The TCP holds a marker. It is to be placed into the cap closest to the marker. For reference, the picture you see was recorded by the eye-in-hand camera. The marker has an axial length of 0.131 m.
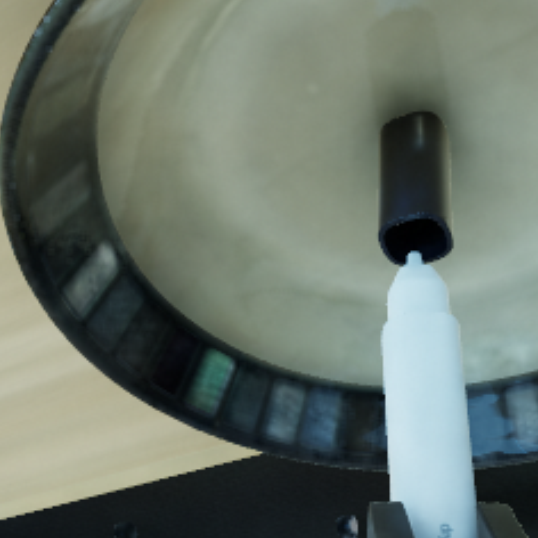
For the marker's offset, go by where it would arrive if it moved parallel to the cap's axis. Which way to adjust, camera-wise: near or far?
Near.
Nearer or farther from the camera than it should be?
farther
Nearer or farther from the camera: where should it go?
nearer
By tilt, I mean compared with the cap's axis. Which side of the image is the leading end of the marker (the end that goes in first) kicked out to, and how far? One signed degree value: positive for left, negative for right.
2.3°
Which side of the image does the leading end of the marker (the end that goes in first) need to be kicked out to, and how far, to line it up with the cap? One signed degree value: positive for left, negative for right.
-2.3°
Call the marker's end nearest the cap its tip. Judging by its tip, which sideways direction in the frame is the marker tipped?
Left
